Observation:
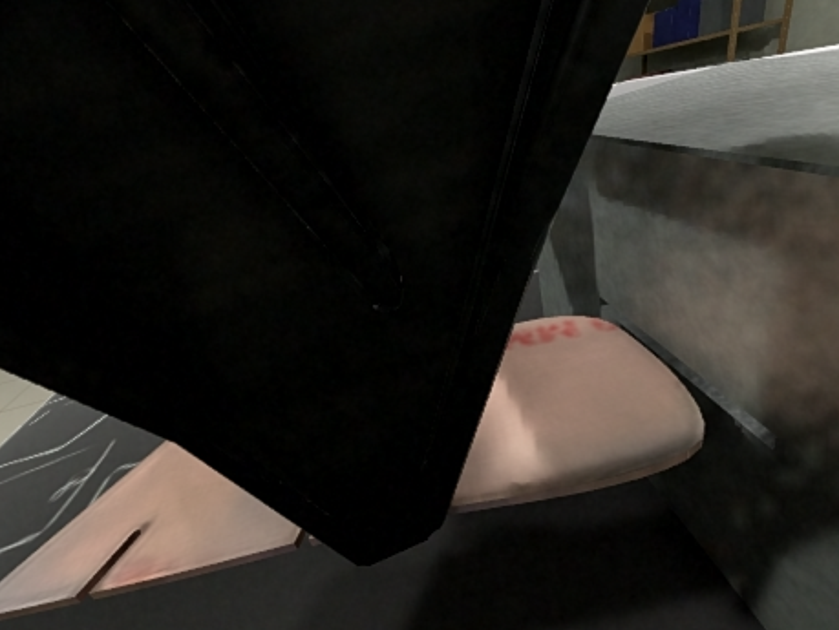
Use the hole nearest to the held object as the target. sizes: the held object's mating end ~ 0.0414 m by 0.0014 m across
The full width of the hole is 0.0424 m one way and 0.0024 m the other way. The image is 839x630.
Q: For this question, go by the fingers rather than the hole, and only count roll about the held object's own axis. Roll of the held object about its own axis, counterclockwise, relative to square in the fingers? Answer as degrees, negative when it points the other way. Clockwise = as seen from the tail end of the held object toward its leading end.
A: -4
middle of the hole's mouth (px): (664, 353)
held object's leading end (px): (651, 356)
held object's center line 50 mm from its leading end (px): (357, 438)
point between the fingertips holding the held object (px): (436, 406)
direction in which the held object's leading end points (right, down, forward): [0.96, -0.28, -0.03]
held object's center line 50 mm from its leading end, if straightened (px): (357, 439)
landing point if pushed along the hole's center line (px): (666, 352)
